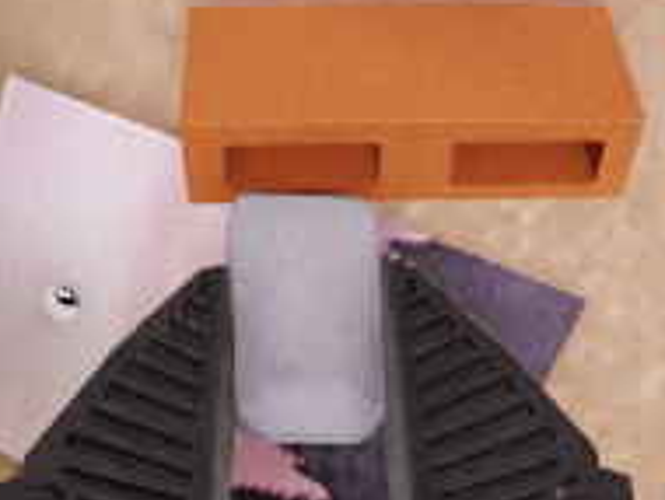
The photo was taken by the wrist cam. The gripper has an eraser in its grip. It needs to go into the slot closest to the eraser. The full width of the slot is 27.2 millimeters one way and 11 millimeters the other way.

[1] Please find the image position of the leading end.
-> (300, 207)

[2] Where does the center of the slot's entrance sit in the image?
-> (301, 166)

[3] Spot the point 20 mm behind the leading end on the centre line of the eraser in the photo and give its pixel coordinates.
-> (304, 307)

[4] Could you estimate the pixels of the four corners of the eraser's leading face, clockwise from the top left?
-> (234, 189), (371, 195), (362, 224), (230, 219)

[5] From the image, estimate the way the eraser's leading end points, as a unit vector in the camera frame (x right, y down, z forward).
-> [-0.05, -0.84, 0.54]

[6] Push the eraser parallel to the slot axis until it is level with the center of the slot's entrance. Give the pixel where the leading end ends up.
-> (299, 190)

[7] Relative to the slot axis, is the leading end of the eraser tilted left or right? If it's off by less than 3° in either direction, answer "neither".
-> neither

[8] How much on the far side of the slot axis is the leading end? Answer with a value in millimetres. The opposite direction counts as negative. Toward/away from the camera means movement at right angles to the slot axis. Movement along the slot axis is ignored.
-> 6.1

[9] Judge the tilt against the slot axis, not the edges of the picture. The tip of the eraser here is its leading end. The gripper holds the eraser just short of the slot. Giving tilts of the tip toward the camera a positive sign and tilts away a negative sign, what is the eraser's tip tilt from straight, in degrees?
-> +8°

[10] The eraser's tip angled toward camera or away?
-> toward

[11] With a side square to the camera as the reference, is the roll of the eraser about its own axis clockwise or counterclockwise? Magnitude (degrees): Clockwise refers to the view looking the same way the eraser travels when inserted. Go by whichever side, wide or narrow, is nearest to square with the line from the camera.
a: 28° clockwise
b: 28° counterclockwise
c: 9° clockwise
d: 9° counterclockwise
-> c

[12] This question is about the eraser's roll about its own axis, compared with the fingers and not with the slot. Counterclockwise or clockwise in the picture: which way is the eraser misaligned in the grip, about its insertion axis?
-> clockwise

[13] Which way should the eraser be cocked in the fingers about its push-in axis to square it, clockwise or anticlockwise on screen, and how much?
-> anticlockwise, 8°

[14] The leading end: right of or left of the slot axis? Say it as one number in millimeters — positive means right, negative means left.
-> -0.4

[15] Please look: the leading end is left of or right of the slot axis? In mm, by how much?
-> 0.4 mm left

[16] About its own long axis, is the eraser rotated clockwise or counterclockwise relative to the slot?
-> Clockwise

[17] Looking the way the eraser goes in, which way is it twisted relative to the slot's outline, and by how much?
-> Clockwise, 8°

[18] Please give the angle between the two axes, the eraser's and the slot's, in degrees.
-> 8
